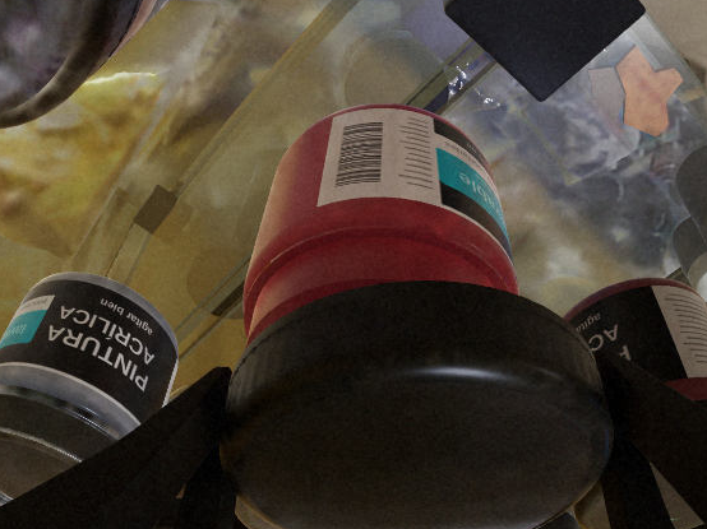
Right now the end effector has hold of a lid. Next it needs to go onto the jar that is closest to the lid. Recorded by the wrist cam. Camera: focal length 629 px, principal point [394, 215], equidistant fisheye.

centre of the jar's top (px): [379, 378]
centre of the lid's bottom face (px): [415, 418]
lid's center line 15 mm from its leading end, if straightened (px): [416, 487]
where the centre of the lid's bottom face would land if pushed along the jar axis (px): [413, 335]
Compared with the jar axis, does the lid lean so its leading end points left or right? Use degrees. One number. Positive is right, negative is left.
-1
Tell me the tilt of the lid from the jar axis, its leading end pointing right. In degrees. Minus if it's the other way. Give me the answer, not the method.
-1
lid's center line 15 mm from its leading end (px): [418, 487]
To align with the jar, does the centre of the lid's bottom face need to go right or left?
left
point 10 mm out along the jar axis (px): [378, 414]
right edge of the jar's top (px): [515, 377]
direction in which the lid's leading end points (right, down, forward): [-0.02, -0.59, 0.81]
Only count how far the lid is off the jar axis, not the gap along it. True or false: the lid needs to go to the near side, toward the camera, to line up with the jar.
False
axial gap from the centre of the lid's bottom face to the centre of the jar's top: 0.0210 m
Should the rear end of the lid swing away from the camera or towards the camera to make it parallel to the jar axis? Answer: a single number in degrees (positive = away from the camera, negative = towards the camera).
1
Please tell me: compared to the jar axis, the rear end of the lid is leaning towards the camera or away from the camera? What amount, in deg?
towards, 1°
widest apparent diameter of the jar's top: 272 px
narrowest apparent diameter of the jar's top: 171 px
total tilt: 2°
